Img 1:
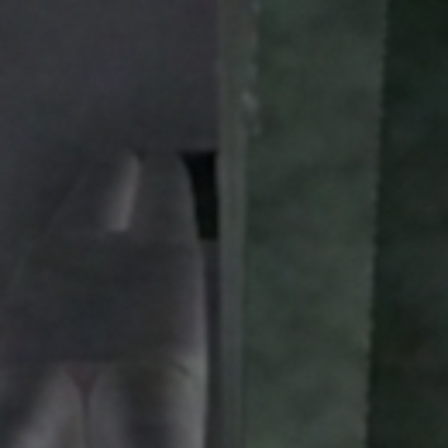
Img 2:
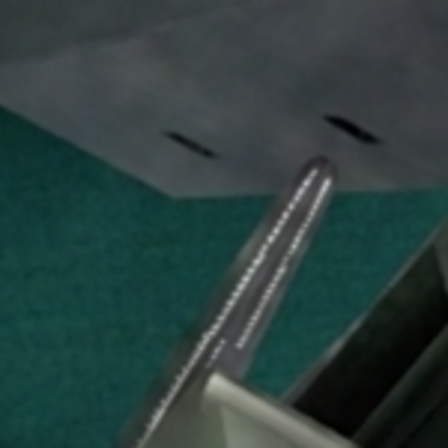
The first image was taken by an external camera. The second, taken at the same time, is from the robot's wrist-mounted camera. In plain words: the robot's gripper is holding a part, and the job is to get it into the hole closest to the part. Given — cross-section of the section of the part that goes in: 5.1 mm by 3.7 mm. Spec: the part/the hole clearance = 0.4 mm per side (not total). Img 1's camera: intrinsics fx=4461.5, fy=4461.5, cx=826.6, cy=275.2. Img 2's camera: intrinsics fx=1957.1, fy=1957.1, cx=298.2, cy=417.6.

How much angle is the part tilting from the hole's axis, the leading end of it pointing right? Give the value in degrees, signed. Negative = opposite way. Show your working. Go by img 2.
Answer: Leading end at (328, 159)
20 mm back along its center line: (220, 339)
If it were straight, that would be at (244, 350)
The difference has a component of 25.8 px left
At about 10.54 px/mm, that's 25.8 / 10.54 = 2.4 mm
Its back end leans asin(2.4 / 20) = 7° that way, so its leading end points right
Answer: 7
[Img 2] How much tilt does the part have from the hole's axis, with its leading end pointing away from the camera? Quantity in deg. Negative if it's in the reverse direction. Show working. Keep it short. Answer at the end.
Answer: If it were straight, the part would be seen about 77° from end-on
It's seen about 85° from end-on
Its back end leans 85 - 77 = 8° farther from the camera, so its leading end points closer to the camera
Answer: -8
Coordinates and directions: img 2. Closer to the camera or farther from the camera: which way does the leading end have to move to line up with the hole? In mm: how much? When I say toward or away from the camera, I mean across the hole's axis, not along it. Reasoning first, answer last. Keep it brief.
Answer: Leading end at (328, 159), hole at (351, 129)
Gap along the axis ≈ 4.1 mm
Pushed straight in, it lands at (345, 120)
Its miss has a component of 5.3 px closer to the camera
Scale that way ≈ 2.6 px/mm
Offset = 5.3 / 2.6 = 2.0 mm
Answer: Farther, 2.0 mm
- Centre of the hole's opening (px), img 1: (182, 204)
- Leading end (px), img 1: (141, 172)
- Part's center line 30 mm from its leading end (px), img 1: (96, 365)
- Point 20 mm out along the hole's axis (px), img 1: (189, 230)
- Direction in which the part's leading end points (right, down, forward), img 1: [-0.10, -0.24, 0.97]
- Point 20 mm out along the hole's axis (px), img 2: (269, 317)
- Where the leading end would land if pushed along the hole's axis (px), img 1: (141, 167)
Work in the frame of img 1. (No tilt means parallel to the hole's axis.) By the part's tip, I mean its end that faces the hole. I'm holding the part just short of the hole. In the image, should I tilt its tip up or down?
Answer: Down
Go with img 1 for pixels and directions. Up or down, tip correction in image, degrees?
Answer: Down 10°
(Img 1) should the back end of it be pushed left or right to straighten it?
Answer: right
